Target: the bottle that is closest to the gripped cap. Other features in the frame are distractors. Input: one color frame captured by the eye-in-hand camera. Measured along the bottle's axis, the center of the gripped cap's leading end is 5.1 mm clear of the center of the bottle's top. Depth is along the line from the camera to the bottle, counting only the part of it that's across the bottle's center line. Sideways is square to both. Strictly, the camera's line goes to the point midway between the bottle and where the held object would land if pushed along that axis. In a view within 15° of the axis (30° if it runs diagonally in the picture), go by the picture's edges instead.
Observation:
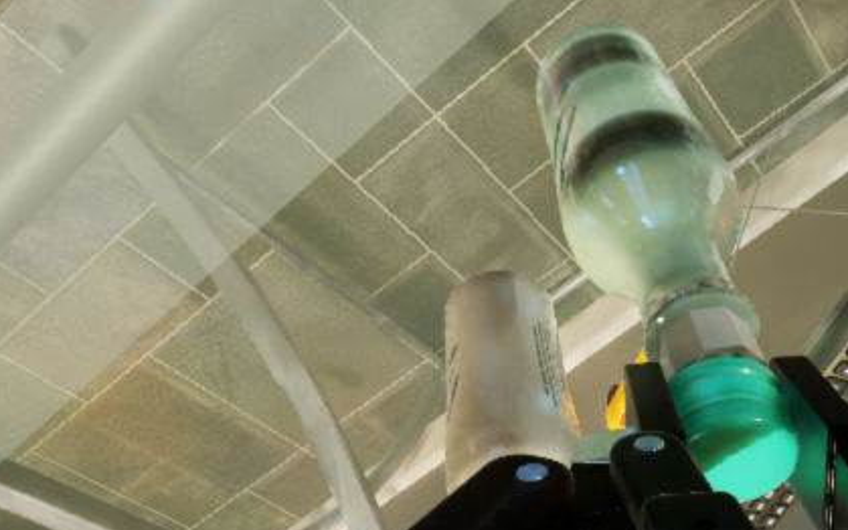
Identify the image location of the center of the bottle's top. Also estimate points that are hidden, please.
(719, 382)
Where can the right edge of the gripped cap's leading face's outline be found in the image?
(780, 383)
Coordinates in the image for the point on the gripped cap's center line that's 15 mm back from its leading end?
(732, 459)
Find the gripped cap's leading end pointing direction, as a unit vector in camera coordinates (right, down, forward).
[-0.06, -0.65, 0.76]
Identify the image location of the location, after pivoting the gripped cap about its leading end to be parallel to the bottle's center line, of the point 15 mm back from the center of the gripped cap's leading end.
(739, 456)
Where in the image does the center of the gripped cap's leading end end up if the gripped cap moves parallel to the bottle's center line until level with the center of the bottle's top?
(711, 385)
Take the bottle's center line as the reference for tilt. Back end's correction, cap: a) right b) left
a
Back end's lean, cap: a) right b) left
b
